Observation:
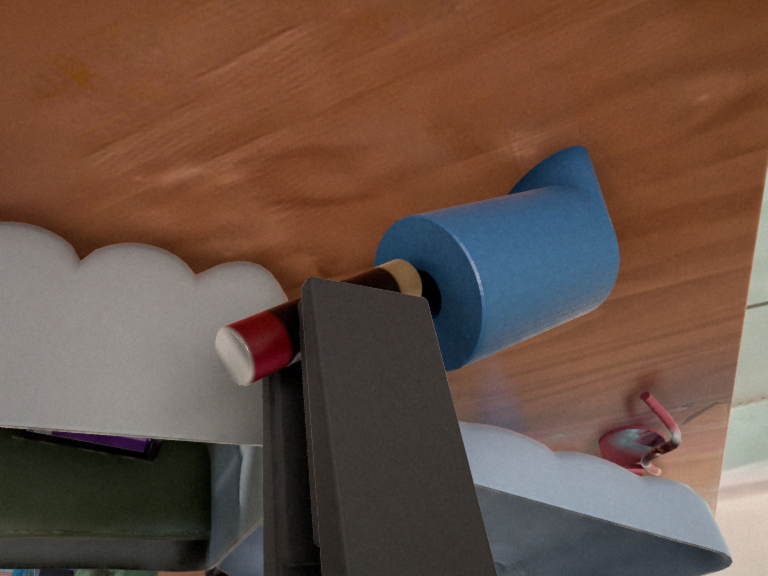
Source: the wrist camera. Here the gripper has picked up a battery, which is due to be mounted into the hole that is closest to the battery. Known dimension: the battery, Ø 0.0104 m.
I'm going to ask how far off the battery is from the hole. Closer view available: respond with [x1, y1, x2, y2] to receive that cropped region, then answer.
[300, 190, 480, 370]
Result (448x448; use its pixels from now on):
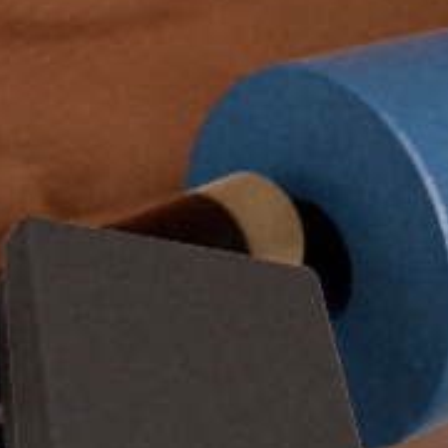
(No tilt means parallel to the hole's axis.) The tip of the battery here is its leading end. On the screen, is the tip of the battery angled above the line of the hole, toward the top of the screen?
Yes
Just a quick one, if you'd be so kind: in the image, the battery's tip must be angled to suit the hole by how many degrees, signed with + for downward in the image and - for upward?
+5°
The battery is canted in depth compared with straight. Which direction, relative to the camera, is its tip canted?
Away from the camera
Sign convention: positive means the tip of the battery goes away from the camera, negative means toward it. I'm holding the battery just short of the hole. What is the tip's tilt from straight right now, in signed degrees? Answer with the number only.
6
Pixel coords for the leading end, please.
(270, 225)
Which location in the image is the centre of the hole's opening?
(305, 262)
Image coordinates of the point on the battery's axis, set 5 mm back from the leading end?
(231, 242)
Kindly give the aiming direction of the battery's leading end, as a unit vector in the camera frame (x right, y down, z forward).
[0.67, -0.29, 0.68]
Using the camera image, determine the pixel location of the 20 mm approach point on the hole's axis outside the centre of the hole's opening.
(119, 321)
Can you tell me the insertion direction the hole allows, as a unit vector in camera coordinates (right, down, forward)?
[0.77, -0.23, 0.60]
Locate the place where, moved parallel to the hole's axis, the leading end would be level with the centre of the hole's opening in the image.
(296, 217)
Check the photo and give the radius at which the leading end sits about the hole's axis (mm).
4.0 mm
